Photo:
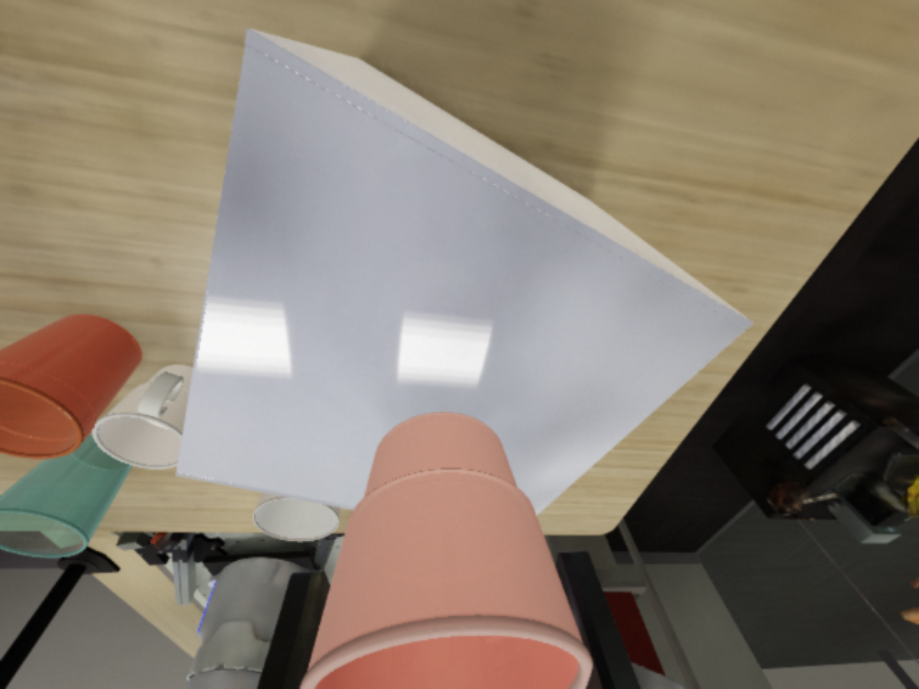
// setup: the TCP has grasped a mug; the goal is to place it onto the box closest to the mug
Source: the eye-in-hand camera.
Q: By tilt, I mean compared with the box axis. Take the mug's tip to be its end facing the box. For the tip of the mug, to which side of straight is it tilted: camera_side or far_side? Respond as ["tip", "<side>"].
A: ["tip", "far_side"]

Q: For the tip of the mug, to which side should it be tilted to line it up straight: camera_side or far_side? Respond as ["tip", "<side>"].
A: ["tip", "camera_side"]

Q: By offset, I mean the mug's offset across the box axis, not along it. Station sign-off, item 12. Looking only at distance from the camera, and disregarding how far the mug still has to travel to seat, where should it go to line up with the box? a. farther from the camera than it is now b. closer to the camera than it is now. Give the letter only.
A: b

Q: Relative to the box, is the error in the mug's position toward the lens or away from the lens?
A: Away from the lens
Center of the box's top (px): (440, 405)
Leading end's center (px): (440, 458)
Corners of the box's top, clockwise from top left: (245, 24), (755, 322), (509, 540), (174, 476)
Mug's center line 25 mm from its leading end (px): (442, 521)
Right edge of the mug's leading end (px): (502, 454)
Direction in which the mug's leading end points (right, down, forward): [-0.08, -0.51, 0.86]
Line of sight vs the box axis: 45.5°
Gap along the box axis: 16 mm
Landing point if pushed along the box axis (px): (438, 425)
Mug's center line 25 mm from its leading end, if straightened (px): (442, 525)
